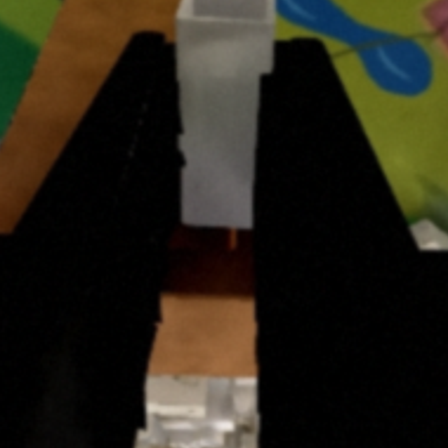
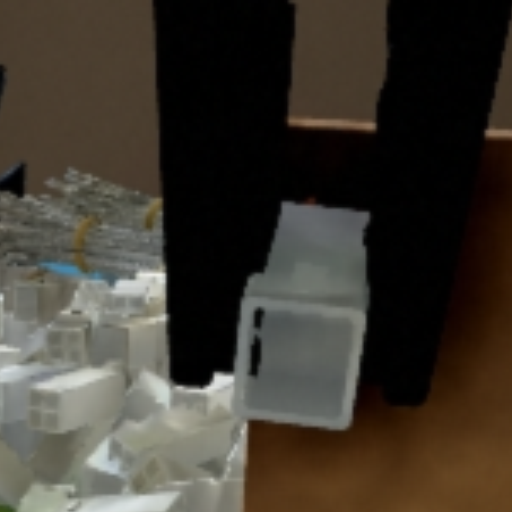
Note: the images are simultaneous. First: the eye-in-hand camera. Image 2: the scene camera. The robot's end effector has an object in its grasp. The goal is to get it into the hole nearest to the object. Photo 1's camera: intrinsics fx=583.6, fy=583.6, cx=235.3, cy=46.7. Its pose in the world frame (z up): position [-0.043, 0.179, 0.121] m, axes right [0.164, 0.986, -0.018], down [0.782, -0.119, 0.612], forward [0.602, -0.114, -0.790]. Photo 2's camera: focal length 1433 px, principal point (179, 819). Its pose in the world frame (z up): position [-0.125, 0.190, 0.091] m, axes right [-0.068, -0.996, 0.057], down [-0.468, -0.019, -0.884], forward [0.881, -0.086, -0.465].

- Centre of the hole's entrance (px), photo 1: (194, 212)
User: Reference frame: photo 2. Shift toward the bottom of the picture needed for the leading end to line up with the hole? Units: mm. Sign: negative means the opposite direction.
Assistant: 0.5
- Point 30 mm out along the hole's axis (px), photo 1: (199, 16)
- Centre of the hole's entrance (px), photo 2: (354, 259)
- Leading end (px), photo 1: (221, 200)
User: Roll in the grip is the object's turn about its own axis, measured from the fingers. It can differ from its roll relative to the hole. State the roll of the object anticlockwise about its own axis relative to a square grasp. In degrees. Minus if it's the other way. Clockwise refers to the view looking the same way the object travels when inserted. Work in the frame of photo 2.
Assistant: -2.1
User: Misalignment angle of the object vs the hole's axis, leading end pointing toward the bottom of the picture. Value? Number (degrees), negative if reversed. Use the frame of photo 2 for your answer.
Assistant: -11.5
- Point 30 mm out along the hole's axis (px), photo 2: (336, 304)
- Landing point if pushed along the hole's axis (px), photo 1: (220, 216)
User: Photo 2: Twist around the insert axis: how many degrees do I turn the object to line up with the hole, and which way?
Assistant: 3.1°, counterclockwise
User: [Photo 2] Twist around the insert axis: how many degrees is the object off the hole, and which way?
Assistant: 3.1°, clockwise
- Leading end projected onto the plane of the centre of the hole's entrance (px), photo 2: (320, 253)
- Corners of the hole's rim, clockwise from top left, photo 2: (305, 196), (416, 203), (403, 320), (295, 313)
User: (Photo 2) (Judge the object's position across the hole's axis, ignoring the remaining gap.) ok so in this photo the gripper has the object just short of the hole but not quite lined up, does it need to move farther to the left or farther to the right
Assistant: farther to the right
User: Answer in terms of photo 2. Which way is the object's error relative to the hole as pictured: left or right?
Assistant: Left
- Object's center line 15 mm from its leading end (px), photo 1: (225, 95)
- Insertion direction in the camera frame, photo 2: [0.15, -0.45, 0.88]
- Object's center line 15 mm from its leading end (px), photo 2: (307, 314)
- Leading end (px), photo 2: (318, 256)
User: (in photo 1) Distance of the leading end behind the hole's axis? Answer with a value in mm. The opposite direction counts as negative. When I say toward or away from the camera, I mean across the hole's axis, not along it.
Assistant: -0.3
